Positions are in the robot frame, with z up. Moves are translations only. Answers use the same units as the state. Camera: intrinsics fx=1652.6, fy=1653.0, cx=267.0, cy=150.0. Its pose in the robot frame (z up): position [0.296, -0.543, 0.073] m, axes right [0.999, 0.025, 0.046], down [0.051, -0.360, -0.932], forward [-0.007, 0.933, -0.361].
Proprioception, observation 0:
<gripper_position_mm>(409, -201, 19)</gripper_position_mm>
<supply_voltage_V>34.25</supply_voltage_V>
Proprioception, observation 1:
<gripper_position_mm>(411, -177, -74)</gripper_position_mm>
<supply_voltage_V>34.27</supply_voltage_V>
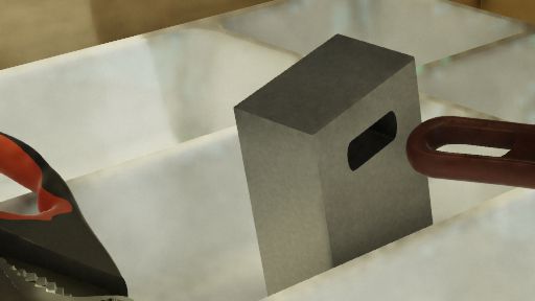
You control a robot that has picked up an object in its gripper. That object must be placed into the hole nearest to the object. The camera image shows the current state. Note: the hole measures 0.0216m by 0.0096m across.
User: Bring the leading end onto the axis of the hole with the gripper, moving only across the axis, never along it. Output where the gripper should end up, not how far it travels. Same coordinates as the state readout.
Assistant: (413, -175, -78)
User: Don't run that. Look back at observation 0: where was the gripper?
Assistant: (409, -201, 19)
